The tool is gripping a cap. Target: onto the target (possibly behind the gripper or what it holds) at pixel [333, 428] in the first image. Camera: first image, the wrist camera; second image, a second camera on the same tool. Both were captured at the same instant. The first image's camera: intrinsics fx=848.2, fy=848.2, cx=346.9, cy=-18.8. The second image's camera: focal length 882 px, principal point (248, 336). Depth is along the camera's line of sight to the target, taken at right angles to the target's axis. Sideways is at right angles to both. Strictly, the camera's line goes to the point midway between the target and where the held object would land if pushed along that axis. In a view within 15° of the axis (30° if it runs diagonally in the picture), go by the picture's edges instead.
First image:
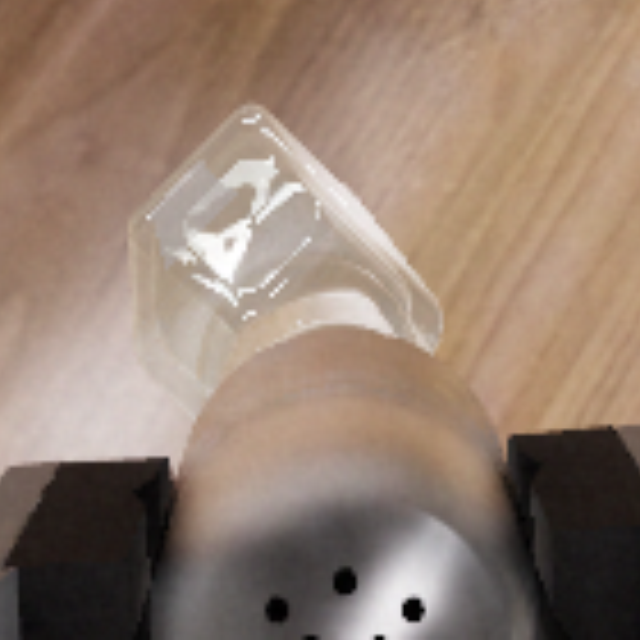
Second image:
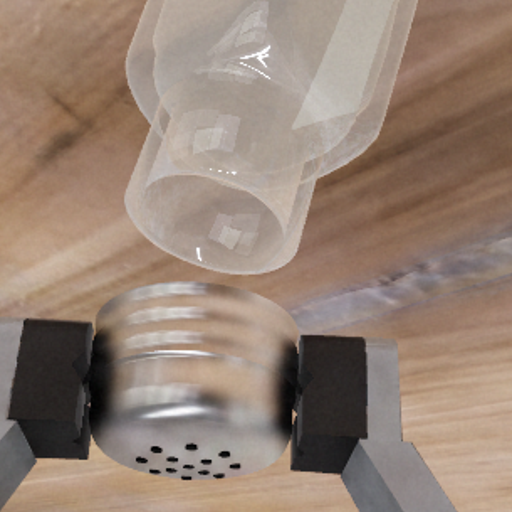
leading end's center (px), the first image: (343, 492)
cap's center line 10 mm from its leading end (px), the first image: (344, 563)
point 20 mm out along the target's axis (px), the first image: (375, 533)
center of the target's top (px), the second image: (211, 224)
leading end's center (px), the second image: (197, 333)
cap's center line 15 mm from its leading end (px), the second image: (191, 420)
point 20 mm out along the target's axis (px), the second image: (178, 326)
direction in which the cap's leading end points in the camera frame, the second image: [0.03, -0.89, 0.45]
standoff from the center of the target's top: 18.6 mm
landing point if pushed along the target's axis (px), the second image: (226, 240)
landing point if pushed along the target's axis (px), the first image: (309, 401)

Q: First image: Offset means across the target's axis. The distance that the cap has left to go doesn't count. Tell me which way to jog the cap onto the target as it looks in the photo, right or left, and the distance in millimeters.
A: Right, 1.5 millimeters

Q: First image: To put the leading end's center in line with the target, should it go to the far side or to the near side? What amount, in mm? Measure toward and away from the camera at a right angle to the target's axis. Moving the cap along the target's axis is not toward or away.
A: 4.4 mm to the far side

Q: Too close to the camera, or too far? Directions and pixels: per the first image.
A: Too close.
